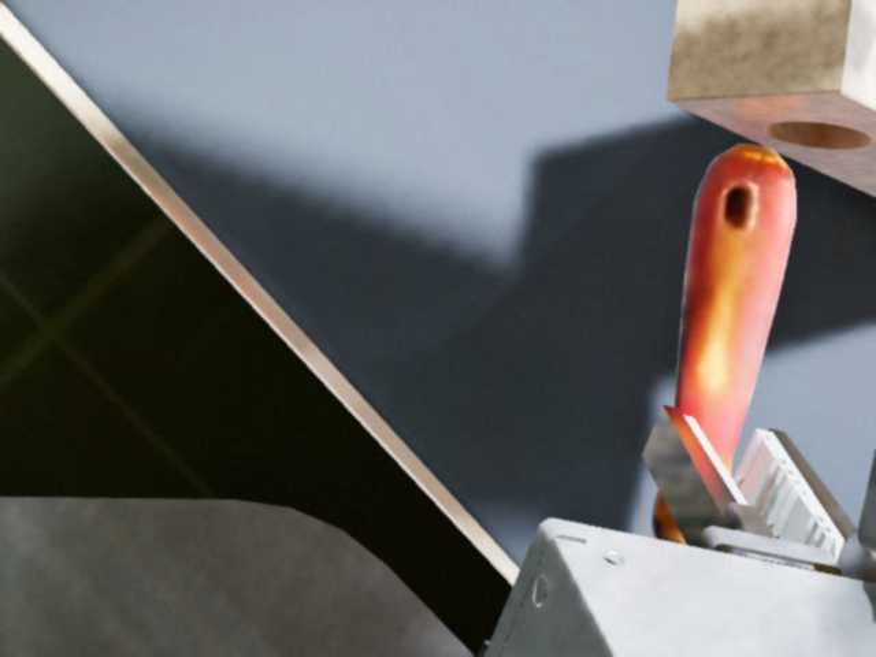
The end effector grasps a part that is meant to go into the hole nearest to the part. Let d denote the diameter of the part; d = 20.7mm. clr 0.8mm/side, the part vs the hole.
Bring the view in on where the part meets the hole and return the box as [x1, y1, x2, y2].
[346, 40, 876, 570]
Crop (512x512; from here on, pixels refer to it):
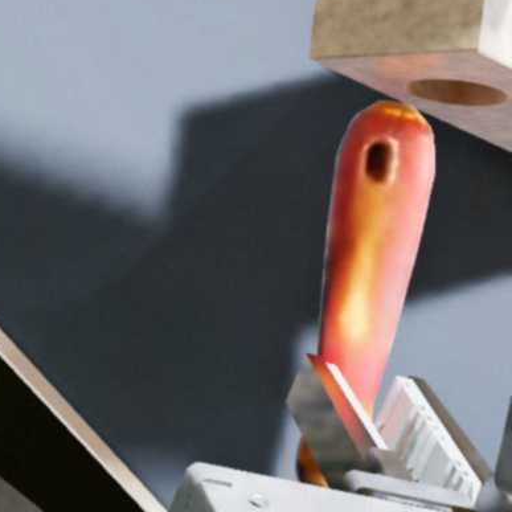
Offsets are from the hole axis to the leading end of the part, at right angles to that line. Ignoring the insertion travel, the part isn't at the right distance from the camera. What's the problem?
It's too close to the camera.
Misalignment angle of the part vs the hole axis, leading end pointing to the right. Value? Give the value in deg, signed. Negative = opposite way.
3
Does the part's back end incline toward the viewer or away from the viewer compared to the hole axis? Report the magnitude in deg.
Away, 5 degrees
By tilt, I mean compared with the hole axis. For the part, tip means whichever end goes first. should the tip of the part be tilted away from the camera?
yes
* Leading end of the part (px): (396, 104)
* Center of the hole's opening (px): (456, 92)
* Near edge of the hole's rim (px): (458, 80)
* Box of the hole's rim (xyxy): [403, 79, 509, 105]
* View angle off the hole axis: 77 degrees
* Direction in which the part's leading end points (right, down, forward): [0.18, -0.98, 0.06]
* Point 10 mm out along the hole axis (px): (451, 138)
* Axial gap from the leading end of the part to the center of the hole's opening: 5.0 mm
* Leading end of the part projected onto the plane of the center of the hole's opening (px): (399, 80)
